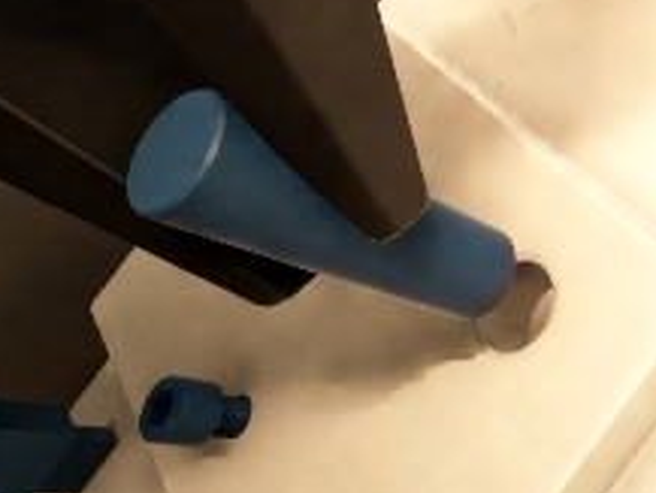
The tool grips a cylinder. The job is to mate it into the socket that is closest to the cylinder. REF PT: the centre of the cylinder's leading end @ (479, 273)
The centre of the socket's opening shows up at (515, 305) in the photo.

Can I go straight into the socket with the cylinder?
Not yet. Shift the cylinder 3 mm toward the bottom of the picture and 1 mm further from the camera. Then slide it straight in.
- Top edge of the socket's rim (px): (533, 262)
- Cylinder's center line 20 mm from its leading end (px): (381, 233)
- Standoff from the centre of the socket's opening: 12 mm
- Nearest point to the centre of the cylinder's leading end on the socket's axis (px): (466, 288)
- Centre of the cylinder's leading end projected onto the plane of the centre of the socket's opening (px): (526, 291)
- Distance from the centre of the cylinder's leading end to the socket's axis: 3 mm
